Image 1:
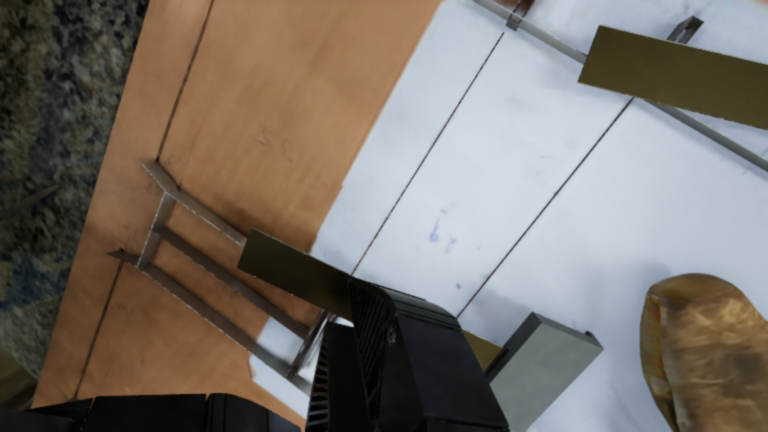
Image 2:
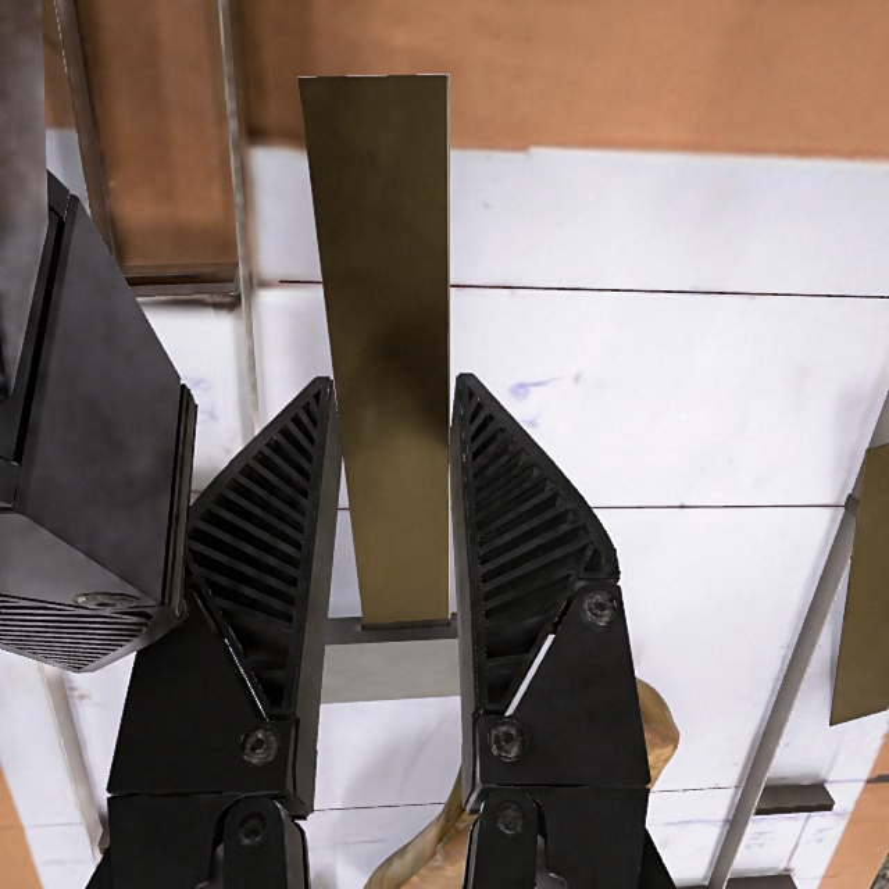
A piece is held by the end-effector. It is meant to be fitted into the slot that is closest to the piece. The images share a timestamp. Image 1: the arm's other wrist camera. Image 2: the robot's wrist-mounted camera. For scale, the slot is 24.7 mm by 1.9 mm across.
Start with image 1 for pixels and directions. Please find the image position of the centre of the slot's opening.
(493, 366)
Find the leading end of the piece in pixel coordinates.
(489, 363)
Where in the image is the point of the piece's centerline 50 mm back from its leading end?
(400, 321)
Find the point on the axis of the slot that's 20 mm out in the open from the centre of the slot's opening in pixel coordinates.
(462, 355)
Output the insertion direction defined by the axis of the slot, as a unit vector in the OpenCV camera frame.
[0.86, 0.40, 0.30]
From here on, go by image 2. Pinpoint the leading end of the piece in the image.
(406, 619)
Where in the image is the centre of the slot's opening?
(405, 625)
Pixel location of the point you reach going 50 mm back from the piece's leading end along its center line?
(398, 479)
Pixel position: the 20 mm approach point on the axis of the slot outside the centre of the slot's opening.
(407, 590)
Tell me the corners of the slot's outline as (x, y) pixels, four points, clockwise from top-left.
(360, 624), (450, 619), (450, 626), (360, 630)
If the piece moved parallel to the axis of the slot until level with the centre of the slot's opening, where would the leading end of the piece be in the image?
(406, 624)
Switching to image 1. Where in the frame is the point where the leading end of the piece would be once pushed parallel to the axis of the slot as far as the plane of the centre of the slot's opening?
(493, 365)
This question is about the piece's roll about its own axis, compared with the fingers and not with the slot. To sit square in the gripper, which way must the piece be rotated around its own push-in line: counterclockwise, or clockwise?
It must be rotated clockwise, by 2 degrees.
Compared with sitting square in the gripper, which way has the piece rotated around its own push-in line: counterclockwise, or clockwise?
It has rotated counterclockwise, by 2 degrees.
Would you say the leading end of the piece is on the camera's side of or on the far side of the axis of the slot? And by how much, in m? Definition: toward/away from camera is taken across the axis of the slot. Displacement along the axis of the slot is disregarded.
Far side, 0.0001 m
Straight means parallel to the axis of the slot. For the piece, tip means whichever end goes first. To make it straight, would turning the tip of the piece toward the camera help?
No
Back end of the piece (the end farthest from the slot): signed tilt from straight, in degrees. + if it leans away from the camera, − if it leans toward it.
12°
